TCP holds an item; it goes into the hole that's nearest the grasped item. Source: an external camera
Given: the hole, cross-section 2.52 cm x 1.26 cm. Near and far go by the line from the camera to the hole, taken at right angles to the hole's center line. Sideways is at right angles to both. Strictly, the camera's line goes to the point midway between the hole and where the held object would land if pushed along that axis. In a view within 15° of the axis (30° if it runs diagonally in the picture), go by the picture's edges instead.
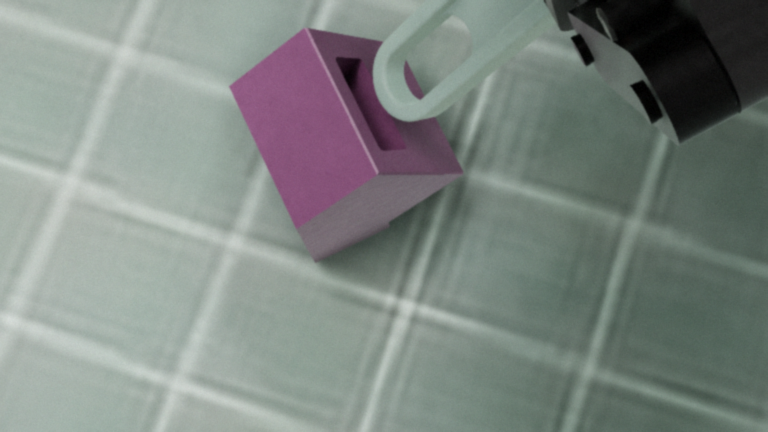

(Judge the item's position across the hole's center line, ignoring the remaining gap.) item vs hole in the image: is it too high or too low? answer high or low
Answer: low
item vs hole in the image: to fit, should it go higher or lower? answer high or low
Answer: high
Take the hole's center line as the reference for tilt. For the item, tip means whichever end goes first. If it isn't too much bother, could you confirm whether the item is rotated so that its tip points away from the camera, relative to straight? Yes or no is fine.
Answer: Yes
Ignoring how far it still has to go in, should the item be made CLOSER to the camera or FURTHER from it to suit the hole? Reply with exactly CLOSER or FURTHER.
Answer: CLOSER
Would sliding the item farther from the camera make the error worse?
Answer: Yes
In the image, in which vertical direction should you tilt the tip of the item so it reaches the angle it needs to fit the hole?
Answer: Up
